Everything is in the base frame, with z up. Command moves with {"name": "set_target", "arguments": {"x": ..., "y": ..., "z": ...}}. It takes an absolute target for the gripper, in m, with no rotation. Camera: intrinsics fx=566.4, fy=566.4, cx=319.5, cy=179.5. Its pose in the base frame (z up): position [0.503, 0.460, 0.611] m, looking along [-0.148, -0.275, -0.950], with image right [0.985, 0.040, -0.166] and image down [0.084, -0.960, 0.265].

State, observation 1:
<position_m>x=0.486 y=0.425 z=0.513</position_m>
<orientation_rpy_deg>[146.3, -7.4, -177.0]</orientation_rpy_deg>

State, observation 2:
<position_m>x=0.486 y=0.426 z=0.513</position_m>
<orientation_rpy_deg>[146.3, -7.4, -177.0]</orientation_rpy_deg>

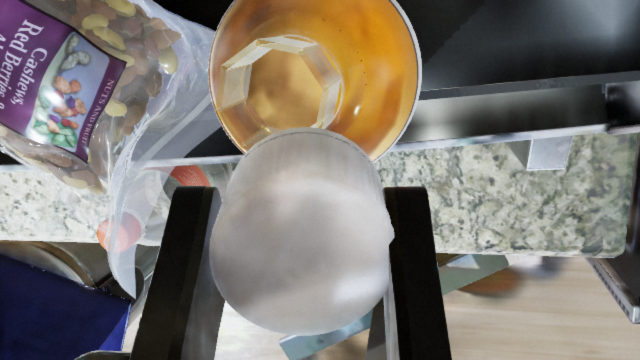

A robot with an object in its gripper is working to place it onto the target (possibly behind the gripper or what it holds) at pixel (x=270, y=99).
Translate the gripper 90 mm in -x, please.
{"name": "set_target", "arguments": {"x": 0.396, "y": 0.426, "z": 0.513}}

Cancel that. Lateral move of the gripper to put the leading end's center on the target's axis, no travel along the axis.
{"name": "set_target", "arguments": {"x": 0.475, "y": 0.444, "z": 0.513}}

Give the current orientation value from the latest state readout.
[146.3, -7.4, -177.0]

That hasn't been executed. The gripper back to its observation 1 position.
{"name": "set_target", "arguments": {"x": 0.486, "y": 0.425, "z": 0.513}}
